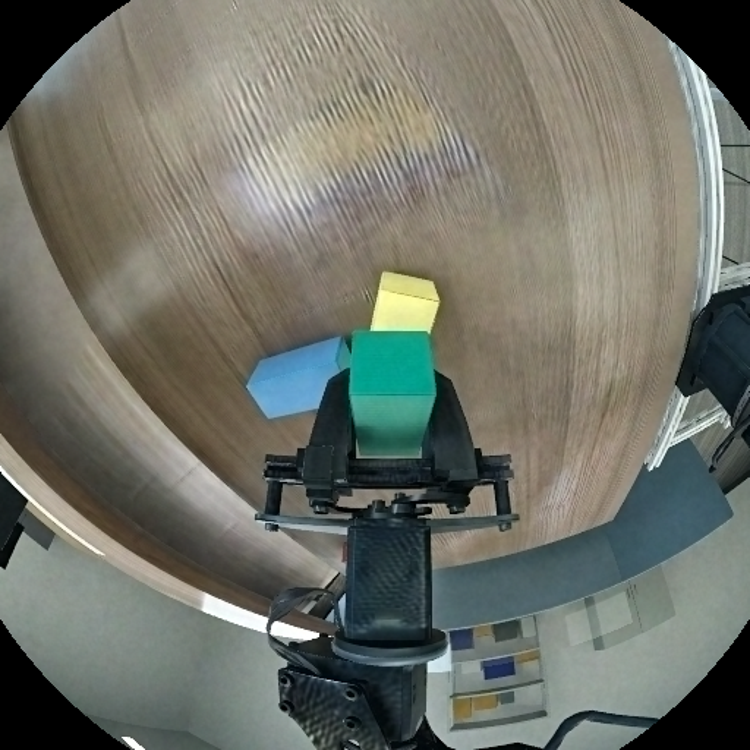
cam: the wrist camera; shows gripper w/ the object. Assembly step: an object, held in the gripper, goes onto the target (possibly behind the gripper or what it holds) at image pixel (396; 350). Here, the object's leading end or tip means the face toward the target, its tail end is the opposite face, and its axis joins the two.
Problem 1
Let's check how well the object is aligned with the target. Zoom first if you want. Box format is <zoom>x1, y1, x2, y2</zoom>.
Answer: <zoom>300, 250, 530, 480</zoom>
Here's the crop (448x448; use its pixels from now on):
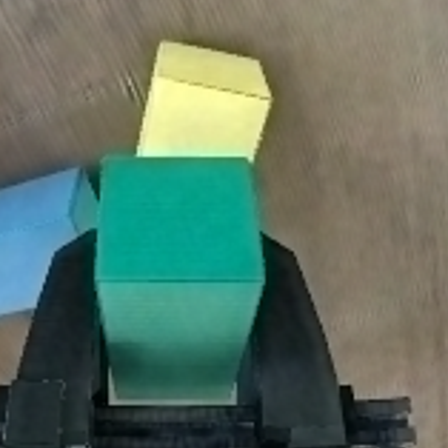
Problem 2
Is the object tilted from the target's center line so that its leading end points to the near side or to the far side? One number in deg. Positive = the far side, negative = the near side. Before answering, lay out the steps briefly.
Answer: If it were straight, the object would be seen about 37° from end-on
It's seen about 55° from end-on
Its tail end leans 55 - 37 = 18° to the far side, so its leading end points to the near side
=> -18
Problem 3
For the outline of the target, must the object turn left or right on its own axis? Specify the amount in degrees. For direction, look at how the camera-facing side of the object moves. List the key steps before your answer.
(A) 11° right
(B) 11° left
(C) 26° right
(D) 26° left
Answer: Across its leading end, its midline runs from [111, 241] to [236, 242]
Matched to the target, that would run from [112, 234] to [234, 248]
So it's rolled about 11° left
=> A
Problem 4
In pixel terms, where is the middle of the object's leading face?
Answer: [174, 241]
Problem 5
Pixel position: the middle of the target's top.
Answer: [188, 194]
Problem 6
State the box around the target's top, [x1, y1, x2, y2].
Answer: [114, 73, 275, 290]
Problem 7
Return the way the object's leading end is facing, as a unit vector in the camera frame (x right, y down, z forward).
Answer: [0.02, -0.82, 0.57]
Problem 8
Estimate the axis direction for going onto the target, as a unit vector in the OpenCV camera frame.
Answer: [0.03, -0.60, 0.80]
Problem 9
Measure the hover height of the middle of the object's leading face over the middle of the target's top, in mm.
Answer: 17.9
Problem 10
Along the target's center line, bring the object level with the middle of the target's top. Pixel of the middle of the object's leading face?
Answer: [173, 200]
